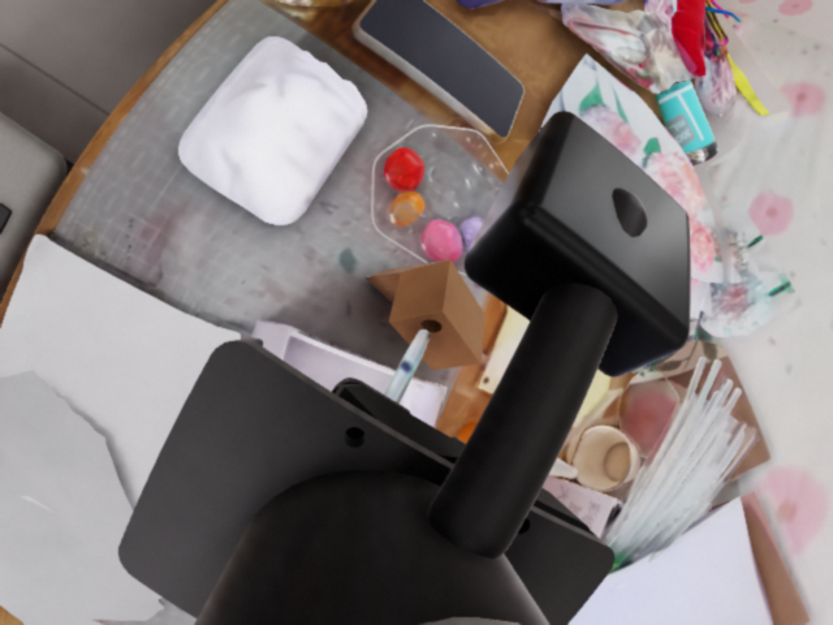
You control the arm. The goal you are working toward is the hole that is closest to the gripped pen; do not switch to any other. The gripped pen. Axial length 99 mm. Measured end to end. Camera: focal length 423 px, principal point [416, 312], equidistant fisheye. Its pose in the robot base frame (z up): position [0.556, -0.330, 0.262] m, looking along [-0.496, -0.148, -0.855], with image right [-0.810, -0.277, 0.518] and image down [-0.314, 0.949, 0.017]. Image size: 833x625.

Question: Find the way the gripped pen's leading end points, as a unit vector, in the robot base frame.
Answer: [-0.39, -0.85, -0.34]

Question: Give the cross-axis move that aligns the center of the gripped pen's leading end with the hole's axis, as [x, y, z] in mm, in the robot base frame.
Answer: [0.0, -1.9, 3.7]

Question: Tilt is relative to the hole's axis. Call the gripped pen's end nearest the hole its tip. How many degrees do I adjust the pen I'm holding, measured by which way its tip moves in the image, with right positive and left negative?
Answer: -13°

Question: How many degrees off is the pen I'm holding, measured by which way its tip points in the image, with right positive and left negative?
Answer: 13°

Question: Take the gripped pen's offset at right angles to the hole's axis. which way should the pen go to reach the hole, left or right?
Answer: right

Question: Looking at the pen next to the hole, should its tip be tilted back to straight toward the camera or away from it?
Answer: Its tip should be tilted back toward the camera.

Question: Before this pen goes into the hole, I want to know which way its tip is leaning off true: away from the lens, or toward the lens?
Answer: Away from the lens
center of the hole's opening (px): [431, 326]
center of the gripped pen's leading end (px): [425, 332]
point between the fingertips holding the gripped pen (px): [365, 448]
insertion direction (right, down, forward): [0.16, -0.78, 0.60]
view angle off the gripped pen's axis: 54°
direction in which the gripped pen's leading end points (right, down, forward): [0.38, -0.69, 0.61]
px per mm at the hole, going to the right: 1.9
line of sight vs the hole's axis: 55°
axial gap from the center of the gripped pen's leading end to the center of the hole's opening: 2 mm
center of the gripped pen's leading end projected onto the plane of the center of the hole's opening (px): [426, 329]
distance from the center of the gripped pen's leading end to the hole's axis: 4 mm
